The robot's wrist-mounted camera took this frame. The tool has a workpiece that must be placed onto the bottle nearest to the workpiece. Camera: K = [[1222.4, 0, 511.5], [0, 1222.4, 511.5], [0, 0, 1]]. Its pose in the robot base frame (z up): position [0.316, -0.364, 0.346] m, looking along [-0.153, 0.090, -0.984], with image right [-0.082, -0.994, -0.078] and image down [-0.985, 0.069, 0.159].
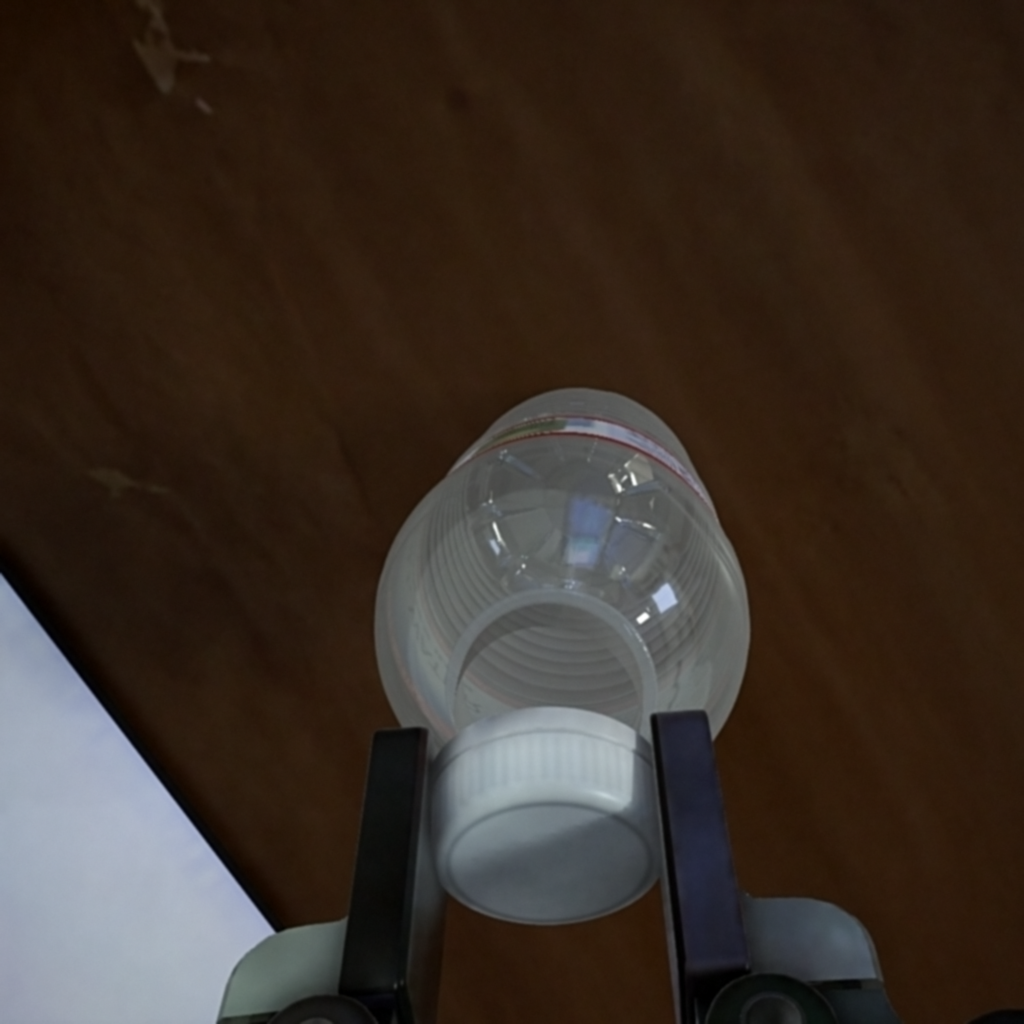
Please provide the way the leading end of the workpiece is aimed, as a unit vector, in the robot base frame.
[0.52, 0.03, -0.85]
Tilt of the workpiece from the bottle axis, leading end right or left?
left
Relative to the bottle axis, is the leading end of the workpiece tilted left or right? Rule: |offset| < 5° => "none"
left
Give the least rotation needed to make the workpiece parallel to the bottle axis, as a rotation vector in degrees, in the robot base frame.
[-2, 31, 0]
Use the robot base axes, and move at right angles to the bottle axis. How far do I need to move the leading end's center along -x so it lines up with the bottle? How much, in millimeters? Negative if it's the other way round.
-4.8
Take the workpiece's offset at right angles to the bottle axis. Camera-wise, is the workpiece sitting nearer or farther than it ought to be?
farther
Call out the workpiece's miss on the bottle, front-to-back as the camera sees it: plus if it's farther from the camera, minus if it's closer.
+4.7 mm
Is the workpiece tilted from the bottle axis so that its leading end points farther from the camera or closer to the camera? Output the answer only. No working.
closer
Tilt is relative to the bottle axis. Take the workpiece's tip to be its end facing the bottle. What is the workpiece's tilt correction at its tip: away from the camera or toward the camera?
The tip needs 31° away from the camera.
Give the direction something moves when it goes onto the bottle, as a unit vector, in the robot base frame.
[0.00, 0.00, -1.00]
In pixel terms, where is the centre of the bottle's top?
(546,717)
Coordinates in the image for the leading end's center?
(546,782)
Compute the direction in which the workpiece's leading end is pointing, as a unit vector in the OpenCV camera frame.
[-0.01, -0.65, 0.76]
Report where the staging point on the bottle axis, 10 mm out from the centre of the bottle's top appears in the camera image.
(542,744)
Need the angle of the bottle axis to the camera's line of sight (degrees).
19
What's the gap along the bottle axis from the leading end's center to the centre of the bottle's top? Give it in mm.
10.3 mm
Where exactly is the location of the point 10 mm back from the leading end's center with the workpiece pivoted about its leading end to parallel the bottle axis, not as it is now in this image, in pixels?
(541,815)
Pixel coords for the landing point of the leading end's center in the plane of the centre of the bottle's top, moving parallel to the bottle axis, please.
(550,752)
